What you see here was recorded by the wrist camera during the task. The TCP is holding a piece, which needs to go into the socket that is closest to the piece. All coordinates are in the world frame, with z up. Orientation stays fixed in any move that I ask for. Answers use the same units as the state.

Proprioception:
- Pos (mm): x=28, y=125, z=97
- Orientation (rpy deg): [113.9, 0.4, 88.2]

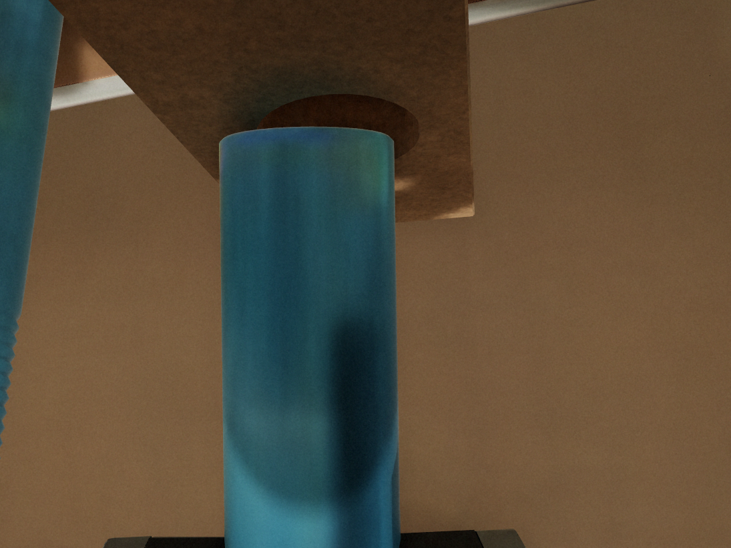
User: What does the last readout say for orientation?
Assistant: [113.9, 0.4, 88.2]

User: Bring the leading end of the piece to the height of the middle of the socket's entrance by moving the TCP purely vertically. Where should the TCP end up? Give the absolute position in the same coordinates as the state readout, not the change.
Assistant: x=28, y=125, z=93

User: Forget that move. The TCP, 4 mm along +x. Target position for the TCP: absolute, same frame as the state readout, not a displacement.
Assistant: x=32, y=125, z=97
